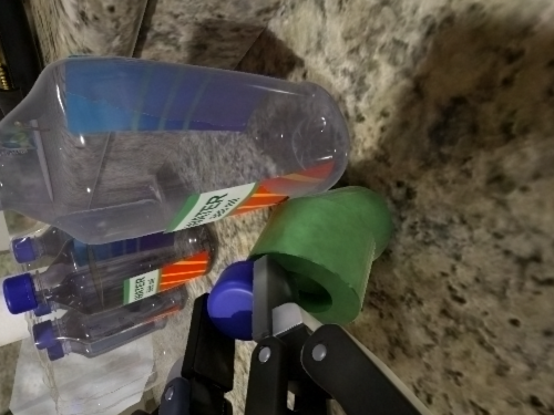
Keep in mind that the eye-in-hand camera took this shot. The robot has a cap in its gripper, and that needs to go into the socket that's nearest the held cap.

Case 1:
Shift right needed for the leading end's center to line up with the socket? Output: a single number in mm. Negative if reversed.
20.5
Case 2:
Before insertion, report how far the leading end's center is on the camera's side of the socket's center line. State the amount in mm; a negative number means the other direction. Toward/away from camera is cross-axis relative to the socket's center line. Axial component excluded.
0.6
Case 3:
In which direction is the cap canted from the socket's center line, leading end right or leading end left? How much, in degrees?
4° left
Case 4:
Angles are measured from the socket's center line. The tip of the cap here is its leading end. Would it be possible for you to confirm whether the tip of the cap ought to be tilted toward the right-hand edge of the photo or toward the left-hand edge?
It ought to be tilted toward the right-hand edge.
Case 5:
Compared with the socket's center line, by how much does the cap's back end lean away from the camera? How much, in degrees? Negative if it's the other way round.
-28
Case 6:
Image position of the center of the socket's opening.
(297, 292)
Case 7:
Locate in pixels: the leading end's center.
(250, 289)
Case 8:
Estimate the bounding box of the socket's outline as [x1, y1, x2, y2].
[265, 270, 332, 312]
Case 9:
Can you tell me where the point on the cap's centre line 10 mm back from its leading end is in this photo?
(244, 302)
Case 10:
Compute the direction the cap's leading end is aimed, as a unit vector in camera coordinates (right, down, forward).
[0.23, -0.36, 0.91]
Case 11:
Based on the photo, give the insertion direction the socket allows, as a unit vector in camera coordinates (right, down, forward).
[0.40, -0.69, 0.60]
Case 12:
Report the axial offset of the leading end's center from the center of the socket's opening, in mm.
9.5
